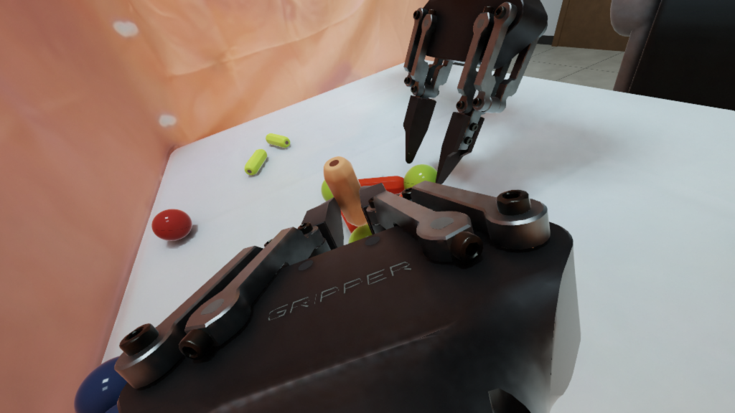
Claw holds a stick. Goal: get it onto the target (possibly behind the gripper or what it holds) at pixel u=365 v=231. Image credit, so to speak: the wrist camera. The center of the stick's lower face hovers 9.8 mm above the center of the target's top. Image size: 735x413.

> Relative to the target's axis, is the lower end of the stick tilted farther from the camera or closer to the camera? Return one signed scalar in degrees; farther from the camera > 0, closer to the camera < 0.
1
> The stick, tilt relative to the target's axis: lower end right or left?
Right
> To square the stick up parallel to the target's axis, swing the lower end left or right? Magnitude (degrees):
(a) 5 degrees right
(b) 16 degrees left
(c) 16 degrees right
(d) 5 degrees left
d
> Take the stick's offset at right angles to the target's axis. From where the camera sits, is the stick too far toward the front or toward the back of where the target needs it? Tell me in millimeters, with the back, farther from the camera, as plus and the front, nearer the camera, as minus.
+2.6 mm
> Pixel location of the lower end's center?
(361, 219)
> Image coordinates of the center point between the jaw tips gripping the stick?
(350, 195)
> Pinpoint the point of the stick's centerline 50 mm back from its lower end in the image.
(334, 163)
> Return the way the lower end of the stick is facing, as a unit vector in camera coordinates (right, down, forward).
[0.29, 0.67, 0.68]
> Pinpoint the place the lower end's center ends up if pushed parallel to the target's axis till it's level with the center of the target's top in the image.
(364, 228)
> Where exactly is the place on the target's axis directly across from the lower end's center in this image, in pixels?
(362, 221)
